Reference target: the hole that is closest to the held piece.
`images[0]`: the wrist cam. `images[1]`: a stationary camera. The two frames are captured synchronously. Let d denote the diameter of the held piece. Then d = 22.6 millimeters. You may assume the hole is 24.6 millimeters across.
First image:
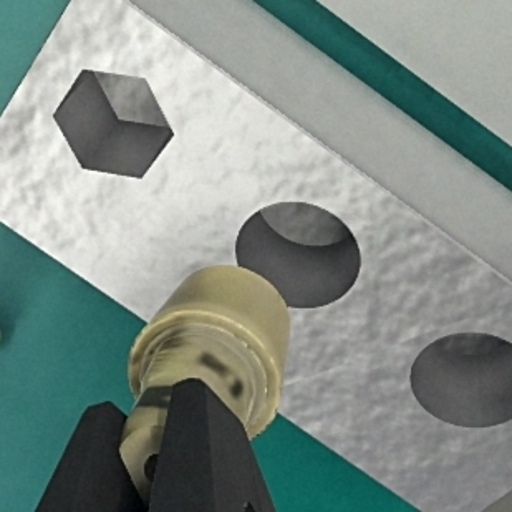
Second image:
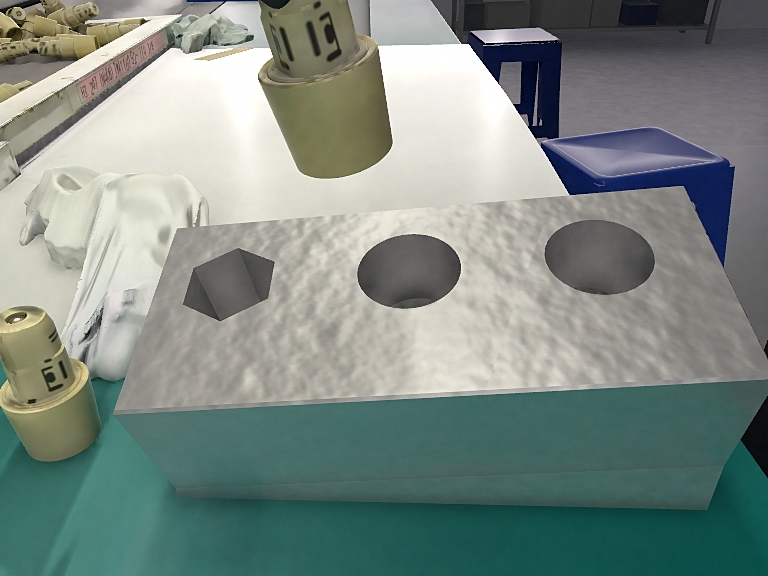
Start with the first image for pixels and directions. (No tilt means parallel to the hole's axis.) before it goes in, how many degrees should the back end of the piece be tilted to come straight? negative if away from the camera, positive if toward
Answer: -8.3°
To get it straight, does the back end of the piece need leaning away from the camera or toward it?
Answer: Away from the camera
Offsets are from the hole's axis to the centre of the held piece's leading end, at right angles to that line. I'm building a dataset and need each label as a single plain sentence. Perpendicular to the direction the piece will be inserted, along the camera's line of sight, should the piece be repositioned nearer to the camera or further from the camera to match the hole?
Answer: It should be repositioned further from the camera.
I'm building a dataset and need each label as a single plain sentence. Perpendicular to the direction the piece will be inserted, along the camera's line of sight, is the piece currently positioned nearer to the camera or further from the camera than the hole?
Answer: It is positioned nearer to the camera.
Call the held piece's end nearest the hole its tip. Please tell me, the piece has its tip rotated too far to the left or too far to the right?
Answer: Too far to the right.
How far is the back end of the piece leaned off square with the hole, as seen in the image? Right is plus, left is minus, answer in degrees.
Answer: -2.6°
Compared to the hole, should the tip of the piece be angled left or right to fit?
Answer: Left.
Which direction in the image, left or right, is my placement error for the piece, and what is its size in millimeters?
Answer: Left, 8.3 mm
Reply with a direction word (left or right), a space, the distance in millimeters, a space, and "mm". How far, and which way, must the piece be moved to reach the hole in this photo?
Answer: right 8.3 mm
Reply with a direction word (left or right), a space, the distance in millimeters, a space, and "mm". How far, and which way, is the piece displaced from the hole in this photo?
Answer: left 8.3 mm
